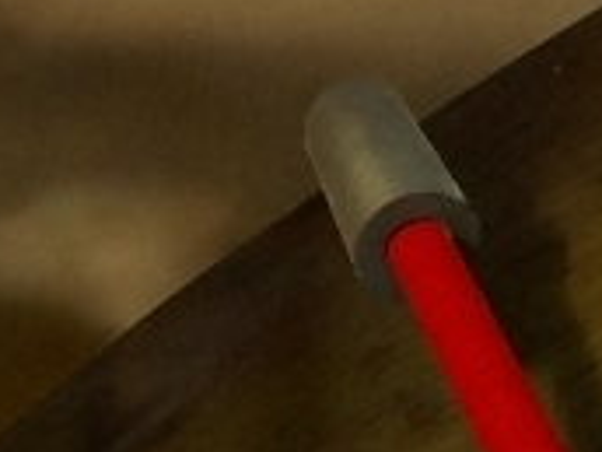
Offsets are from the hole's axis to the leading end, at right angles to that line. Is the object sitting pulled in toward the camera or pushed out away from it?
Pulled in toward the camera, 4.6 mm.

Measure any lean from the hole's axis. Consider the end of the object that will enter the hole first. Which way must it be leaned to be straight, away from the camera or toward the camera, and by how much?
Away from the camera, 21.2°

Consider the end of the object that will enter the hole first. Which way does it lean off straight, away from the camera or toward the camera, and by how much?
Toward the camera, 21.2°
